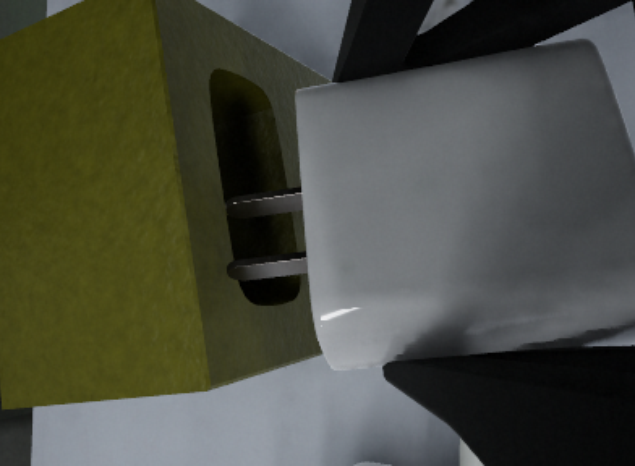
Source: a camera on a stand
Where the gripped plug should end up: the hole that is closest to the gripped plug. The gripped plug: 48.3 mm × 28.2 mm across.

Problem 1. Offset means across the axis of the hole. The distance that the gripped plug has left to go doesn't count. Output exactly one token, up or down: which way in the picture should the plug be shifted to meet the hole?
up
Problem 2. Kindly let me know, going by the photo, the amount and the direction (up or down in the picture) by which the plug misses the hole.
Down, 8.7 mm
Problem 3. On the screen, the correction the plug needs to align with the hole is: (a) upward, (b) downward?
(a) upward
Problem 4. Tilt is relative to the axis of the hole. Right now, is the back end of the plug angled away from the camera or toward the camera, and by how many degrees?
Away from the camera, 16 degrees
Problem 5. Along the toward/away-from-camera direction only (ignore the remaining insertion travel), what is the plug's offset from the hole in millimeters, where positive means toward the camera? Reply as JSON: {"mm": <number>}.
{"mm": 27.3}
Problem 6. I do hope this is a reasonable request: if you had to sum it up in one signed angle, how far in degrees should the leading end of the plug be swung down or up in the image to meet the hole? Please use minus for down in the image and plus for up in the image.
-5°
